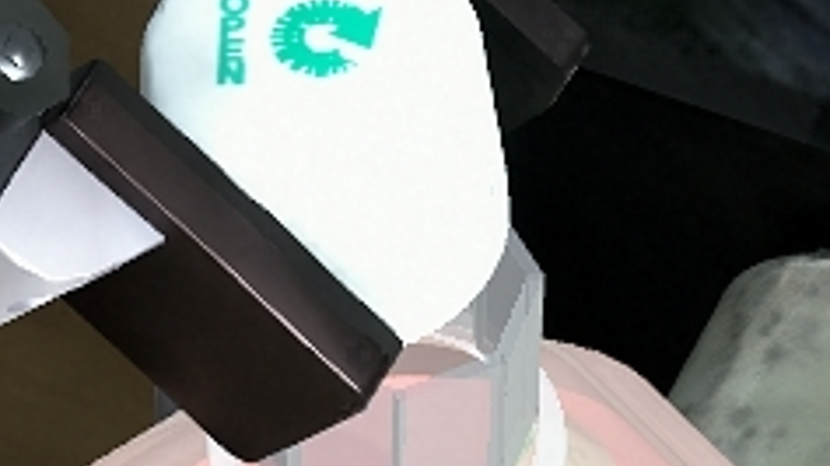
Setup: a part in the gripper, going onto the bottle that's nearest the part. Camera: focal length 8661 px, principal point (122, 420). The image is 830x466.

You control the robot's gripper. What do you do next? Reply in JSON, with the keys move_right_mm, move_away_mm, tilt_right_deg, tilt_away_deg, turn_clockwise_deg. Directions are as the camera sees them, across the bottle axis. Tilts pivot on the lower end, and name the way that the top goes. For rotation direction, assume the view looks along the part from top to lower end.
{"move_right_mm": 5.9, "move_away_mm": -2.2, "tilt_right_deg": 4, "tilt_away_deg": 0, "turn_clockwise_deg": 0}
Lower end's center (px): (325, 221)
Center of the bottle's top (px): (390, 282)
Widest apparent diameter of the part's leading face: 366 px
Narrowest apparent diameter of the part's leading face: 279 px
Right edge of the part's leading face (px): (510, 217)
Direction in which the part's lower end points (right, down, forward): [0.07, 0.63, 0.78]
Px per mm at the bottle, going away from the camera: 8.7
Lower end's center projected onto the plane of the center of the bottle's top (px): (324, 262)
